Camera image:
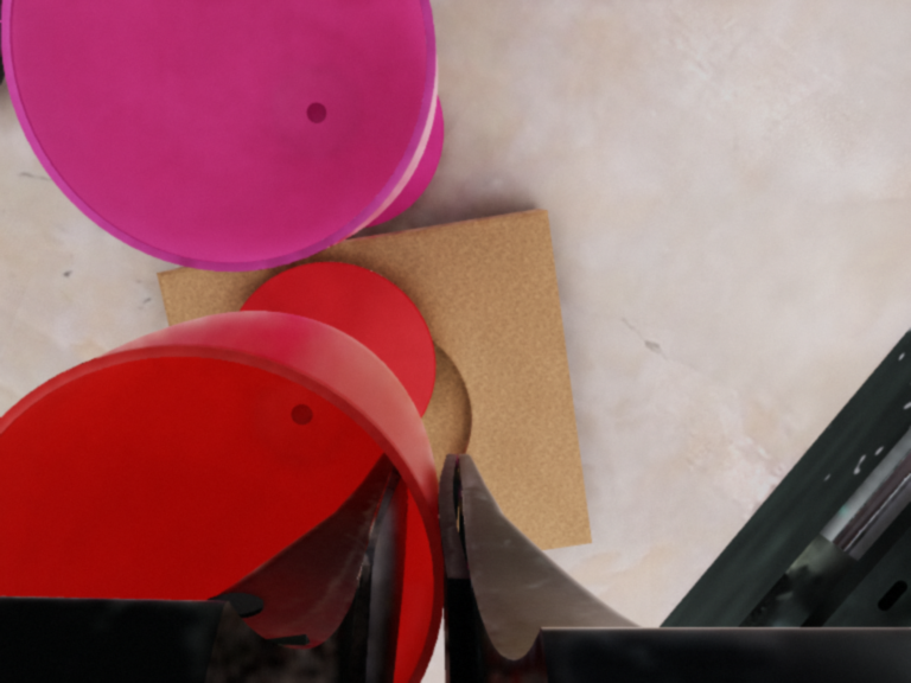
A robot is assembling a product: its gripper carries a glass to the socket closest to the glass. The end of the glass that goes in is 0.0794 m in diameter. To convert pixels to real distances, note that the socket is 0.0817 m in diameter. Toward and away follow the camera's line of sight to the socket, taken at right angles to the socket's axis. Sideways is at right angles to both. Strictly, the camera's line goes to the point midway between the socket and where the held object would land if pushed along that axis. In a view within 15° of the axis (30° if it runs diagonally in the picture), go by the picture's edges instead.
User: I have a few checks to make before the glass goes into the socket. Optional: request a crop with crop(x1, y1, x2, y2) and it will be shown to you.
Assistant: crop(30, 110, 580, 660)
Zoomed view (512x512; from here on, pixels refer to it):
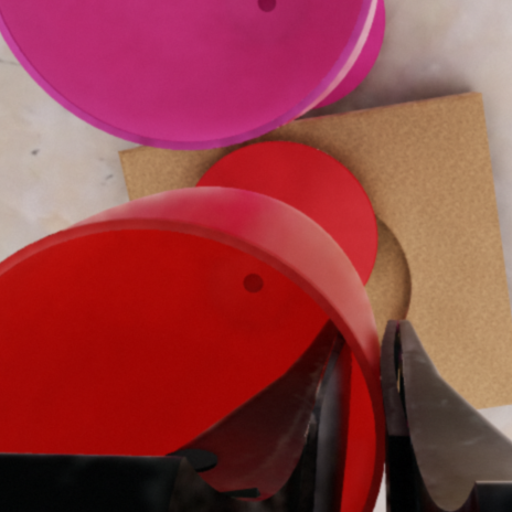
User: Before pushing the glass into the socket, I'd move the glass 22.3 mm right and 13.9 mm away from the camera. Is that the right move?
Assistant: Yes. It's already straight, so go ahead.
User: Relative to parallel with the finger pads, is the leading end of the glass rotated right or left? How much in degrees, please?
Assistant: left, 1°
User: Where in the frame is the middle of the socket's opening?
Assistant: [314, 288]
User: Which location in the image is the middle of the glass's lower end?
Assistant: [280, 238]
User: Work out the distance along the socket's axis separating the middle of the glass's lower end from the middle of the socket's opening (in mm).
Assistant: 5.3 mm
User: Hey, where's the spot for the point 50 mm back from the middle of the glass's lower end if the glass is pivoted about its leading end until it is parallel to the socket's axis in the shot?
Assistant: [256, 270]
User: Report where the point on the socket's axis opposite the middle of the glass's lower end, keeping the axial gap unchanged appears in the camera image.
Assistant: [313, 291]
